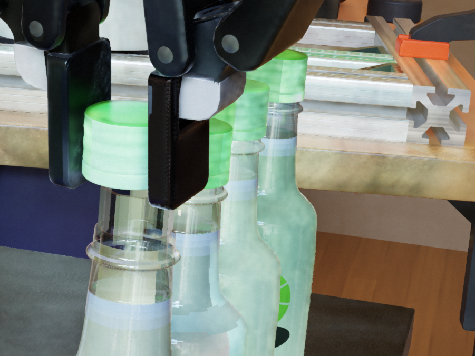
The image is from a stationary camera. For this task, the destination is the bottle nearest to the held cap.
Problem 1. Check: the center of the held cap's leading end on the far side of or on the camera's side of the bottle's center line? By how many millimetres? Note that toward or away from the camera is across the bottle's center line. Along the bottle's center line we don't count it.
Far side, 1.3 mm
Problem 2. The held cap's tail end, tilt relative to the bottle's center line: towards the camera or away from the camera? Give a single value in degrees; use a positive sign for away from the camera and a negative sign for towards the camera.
-4
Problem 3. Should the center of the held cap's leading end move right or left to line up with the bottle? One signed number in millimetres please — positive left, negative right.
-2.7
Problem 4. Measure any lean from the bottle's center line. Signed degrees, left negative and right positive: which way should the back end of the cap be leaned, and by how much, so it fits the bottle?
+2°
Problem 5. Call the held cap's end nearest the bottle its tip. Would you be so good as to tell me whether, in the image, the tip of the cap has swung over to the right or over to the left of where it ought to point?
It has swung 2° over to the right.
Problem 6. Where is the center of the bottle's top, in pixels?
(138, 188)
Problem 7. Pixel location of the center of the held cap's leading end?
(129, 174)
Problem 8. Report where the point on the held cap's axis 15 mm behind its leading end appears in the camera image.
(131, 121)
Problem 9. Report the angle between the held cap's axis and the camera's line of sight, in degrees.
71°
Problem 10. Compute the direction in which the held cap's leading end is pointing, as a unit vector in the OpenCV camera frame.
[-0.06, 0.95, 0.32]
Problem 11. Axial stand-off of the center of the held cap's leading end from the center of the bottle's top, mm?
3.3 mm
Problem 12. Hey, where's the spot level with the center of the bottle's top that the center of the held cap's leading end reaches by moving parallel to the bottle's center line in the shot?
(128, 186)
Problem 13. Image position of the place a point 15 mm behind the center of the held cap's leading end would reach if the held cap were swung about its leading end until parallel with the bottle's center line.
(133, 120)
